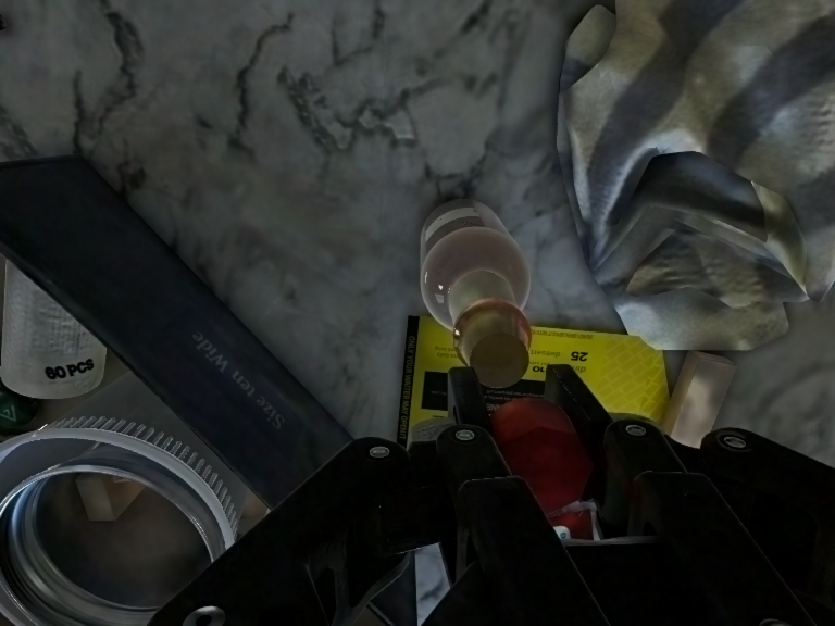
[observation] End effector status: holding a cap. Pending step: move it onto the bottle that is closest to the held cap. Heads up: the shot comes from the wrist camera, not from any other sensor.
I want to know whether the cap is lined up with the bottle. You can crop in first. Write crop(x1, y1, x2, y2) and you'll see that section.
crop(390, 300, 620, 530)
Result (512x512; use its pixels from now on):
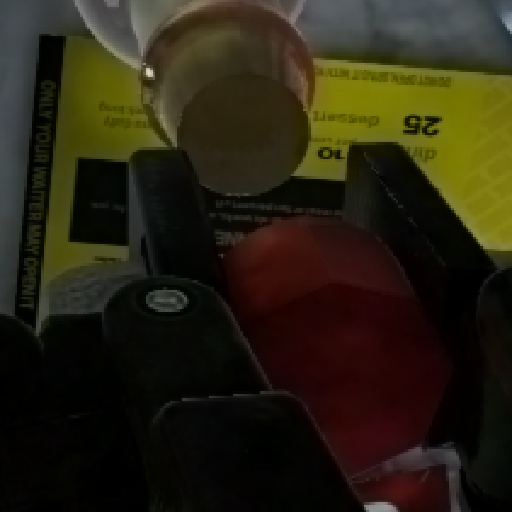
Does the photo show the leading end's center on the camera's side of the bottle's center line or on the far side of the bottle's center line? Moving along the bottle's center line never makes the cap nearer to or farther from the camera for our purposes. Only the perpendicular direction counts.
Far side
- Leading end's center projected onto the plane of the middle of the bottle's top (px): (262, 177)
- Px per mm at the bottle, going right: 7.4
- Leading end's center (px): (304, 310)
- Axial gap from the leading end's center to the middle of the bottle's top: 0.034 m
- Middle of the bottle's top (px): (243, 136)
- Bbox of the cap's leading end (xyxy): [200, 216, 407, 399]
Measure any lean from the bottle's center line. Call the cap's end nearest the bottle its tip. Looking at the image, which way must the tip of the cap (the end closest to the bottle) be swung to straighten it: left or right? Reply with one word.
right
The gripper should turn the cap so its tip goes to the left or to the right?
So the tip goes to the right.
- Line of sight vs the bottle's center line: 25°
